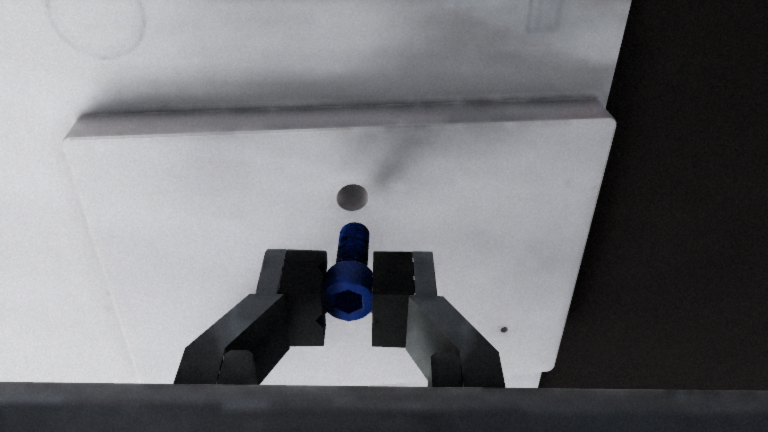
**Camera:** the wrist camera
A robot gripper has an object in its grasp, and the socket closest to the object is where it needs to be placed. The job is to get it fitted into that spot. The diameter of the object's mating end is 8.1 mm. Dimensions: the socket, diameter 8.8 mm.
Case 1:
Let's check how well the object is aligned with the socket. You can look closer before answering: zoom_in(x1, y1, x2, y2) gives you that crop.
zoom_in(270, 140, 430, 300)
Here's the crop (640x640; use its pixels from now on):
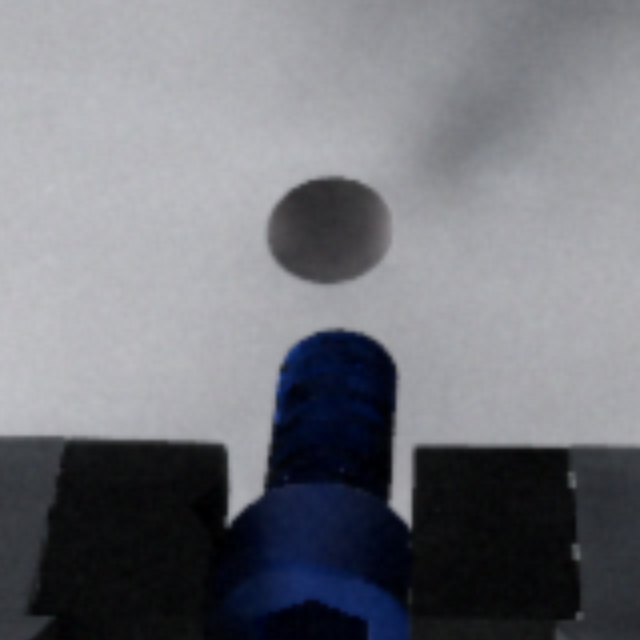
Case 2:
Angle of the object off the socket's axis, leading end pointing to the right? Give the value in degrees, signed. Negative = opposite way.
7
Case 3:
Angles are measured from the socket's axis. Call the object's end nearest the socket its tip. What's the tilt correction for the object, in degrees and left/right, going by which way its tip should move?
7° left
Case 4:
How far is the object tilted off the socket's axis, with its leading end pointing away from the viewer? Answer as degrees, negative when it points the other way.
2
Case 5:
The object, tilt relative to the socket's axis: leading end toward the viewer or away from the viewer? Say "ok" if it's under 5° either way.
ok
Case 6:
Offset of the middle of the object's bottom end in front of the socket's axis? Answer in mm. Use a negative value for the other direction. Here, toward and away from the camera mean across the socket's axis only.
-3.8
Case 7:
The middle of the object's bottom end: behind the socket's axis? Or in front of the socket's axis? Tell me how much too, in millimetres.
behind, 3.8 mm
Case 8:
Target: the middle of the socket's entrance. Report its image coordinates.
(331, 232)
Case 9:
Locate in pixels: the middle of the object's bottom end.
(338, 373)
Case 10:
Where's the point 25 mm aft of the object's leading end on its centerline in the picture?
(316, 610)
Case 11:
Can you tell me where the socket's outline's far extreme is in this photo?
(337, 283)
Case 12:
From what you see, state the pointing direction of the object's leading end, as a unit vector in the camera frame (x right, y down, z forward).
[0.01, -0.55, 0.83]
